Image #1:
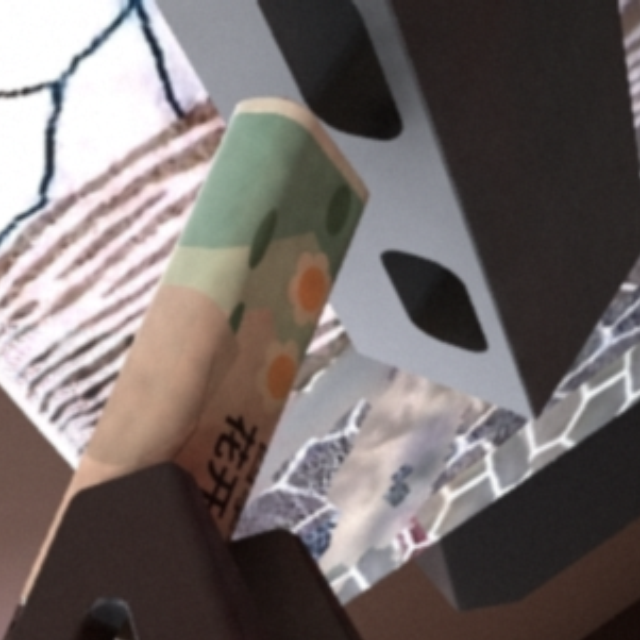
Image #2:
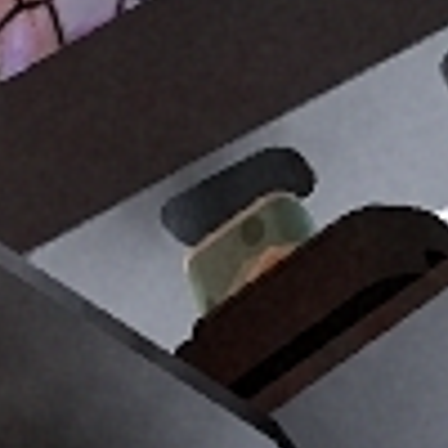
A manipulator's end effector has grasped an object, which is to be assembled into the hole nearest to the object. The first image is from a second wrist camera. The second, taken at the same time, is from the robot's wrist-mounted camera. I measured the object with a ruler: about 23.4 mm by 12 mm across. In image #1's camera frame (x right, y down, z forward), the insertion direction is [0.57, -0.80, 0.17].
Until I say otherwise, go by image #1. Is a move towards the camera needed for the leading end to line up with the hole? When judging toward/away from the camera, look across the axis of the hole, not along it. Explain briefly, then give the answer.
Image #1: leading end at (306, 149), hole at (330, 63)
Image #2: leading end at (246, 239), hole at (238, 198)
Let g be the gap along the axis, d the offset away from image #1's camera, and s the offset to the right in image #1
s ≈ 4.2 mm
In image #1 it looks 10.2 mm out along the axis: 0.85 g + 0.52 d - 0.01 s = 10.2
In image #2 it looks -0.6 mm across the axis (right is positive): 0.9 d + 0.44 s = -0.6
Solving: g = 13.7 mm, d = -2.7 mm
So: No

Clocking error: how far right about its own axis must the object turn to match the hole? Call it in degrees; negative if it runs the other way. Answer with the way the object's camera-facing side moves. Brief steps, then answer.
Across its leading end, its midline runs from (270, 150) to (344, 149)
Matched to the hole, that would run from (268, 148) to (346, 151)
So it's rolled about 4° left
So: +4

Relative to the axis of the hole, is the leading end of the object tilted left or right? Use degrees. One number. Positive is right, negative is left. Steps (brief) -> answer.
Leading end at (306, 149)
30 mm back along its center line: (221, 352)
If it were straight, that would be at (176, 329)
The difference has a component of 49.6 px right
At about 7.92 px/mm, that's 49.6 / 7.92 = 6.3 mm
Its tail end leans asin(6.3 / 30) = 12° that way, so its leading end points left
So: -12
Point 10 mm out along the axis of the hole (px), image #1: (290, 117)
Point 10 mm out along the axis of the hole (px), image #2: (250, 240)
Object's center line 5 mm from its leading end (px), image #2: (253, 257)
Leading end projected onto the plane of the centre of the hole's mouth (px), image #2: (230, 182)
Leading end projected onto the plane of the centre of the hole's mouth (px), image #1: (361, 73)

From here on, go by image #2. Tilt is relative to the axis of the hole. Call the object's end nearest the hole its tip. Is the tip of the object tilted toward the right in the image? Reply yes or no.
no

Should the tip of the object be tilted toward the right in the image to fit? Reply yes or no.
yes
